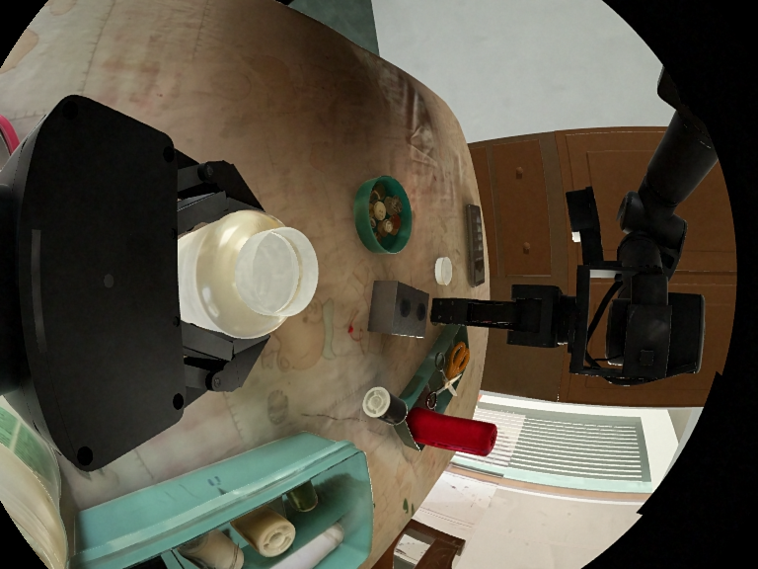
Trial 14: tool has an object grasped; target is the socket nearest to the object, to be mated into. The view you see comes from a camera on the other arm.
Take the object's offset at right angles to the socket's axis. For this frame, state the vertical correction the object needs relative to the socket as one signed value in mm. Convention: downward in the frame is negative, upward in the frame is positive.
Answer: +5 mm
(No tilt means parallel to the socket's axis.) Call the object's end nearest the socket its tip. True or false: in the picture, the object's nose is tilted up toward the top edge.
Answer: False
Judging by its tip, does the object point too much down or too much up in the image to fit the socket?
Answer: down
